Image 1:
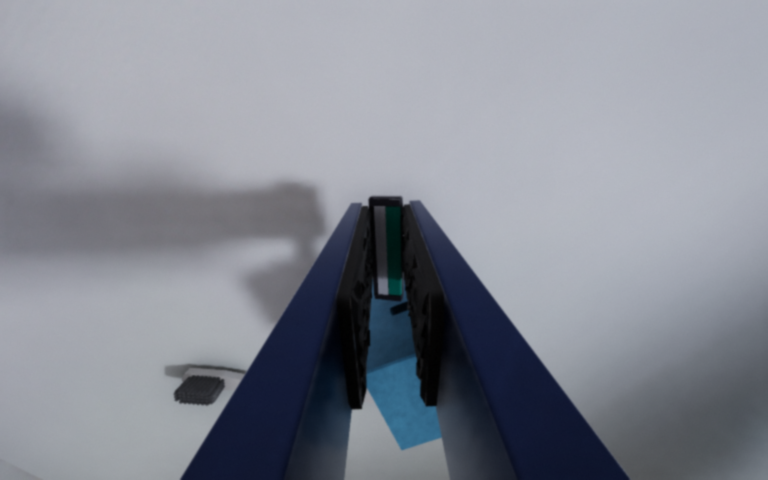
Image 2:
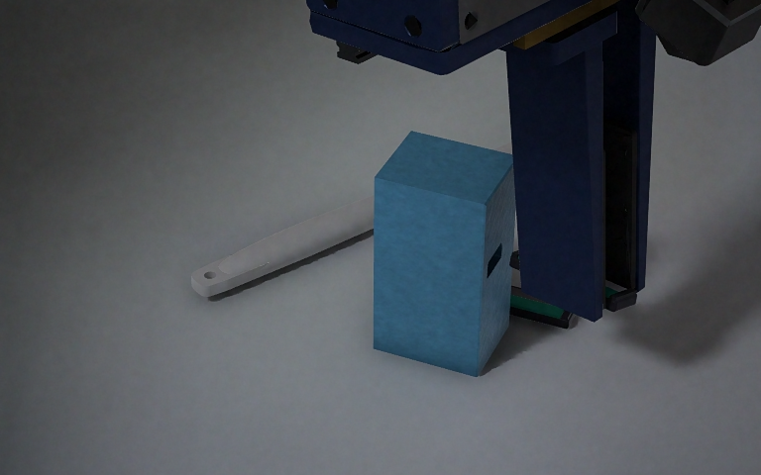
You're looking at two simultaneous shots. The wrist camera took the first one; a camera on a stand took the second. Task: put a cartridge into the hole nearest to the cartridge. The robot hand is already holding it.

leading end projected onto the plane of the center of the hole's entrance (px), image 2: (499, 250)
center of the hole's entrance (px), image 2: (494, 260)
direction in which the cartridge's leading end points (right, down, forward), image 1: [0.04, 0.93, 0.37]
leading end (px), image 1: (388, 297)
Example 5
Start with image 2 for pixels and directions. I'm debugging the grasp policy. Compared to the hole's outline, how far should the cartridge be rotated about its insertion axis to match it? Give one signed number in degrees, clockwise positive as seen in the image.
-15.8°
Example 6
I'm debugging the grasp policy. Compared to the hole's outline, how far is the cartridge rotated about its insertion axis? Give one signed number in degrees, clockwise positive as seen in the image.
15.8°
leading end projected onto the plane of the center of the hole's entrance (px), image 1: (395, 311)
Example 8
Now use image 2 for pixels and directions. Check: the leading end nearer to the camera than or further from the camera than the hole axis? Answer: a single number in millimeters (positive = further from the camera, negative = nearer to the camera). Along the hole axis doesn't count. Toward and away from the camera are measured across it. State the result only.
2.9
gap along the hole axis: 6.5 mm
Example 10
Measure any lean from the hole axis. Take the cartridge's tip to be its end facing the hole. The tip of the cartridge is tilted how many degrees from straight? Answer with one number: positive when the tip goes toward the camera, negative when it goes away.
-19.2°
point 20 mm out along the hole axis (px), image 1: (385, 262)
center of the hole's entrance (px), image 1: (405, 306)
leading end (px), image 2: (520, 255)
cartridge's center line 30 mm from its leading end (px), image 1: (386, 221)
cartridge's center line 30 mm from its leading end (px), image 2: (602, 291)
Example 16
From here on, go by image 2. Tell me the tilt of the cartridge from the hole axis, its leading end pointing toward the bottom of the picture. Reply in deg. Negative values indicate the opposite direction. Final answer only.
-8.0
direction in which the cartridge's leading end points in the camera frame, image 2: [-0.72, -0.33, 0.61]
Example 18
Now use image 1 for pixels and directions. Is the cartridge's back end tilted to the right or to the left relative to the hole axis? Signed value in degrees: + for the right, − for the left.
19.1
